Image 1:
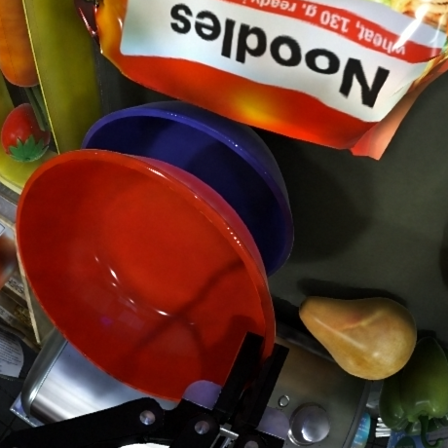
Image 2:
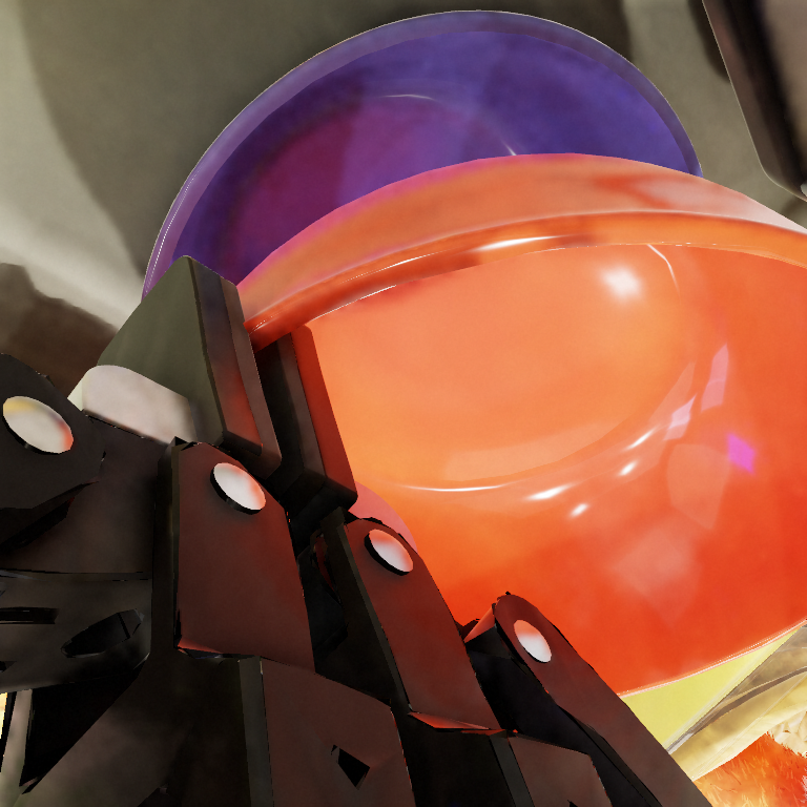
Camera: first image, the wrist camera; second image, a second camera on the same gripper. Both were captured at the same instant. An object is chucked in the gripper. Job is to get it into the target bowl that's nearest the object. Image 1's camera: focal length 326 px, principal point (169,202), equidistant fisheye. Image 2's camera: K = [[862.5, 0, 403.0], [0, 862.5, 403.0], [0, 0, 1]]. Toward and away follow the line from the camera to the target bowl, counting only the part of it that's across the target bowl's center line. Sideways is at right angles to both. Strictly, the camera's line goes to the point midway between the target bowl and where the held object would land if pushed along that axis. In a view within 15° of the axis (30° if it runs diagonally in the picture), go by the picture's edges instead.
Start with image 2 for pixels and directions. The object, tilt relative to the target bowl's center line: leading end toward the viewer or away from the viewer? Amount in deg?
Toward, 5.3 deg

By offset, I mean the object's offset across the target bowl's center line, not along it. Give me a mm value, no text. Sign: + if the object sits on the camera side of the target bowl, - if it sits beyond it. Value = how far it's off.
7.6

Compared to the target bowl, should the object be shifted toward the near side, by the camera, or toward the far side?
Toward the far side, 7.6 mm.

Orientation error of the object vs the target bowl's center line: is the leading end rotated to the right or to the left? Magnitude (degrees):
Right, 20.8 deg
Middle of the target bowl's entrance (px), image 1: (174,215)
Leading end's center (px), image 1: (167,253)
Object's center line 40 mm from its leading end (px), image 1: (127,294)
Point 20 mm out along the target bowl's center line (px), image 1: (158,240)
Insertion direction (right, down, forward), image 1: [0.46, -0.67, 0.58]
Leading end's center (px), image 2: (486,360)
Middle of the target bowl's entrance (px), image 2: (453,341)
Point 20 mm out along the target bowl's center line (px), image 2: (489,383)
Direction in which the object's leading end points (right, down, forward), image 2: [-0.10, -0.75, 0.66]
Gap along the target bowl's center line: 23.3 mm
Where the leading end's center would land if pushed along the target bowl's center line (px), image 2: (444,313)
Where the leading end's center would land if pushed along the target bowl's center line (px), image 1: (185,223)

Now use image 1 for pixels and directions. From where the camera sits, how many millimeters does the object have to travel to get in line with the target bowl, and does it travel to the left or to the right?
8.0 mm, to the left

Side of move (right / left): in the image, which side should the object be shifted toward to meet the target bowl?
Left
